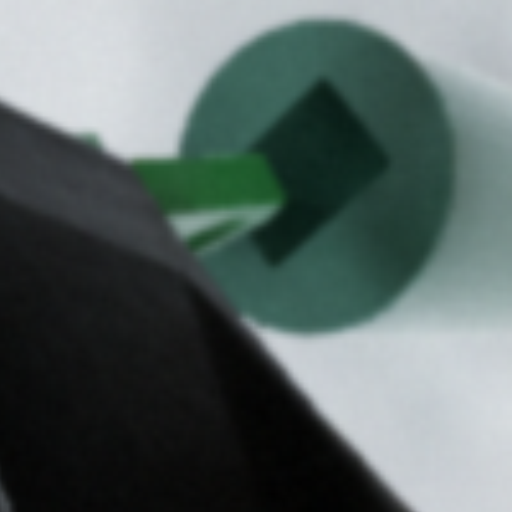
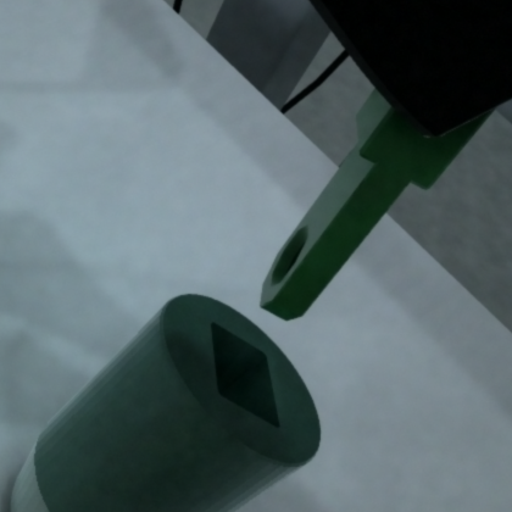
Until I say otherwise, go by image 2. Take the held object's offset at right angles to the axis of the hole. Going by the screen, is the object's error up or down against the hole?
The error is up on the screen.
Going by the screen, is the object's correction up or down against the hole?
The correction is down on the screen.
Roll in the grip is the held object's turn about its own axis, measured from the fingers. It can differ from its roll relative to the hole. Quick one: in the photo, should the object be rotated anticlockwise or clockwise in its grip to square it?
It should be rotated anticlockwise in its grip.
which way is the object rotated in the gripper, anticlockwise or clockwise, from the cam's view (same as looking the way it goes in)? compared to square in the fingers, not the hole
clockwise
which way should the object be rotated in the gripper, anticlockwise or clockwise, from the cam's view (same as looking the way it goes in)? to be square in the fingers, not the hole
anticlockwise
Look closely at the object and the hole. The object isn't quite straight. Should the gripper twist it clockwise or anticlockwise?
anticlockwise
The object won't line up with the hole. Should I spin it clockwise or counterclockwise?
Spin it 13° counterclockwise.
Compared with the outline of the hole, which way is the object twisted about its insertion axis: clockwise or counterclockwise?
It's twisted clockwise.
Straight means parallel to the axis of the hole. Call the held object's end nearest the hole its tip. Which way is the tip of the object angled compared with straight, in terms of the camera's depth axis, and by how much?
Away from the camera, 7°
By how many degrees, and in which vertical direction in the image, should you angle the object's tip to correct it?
9° up
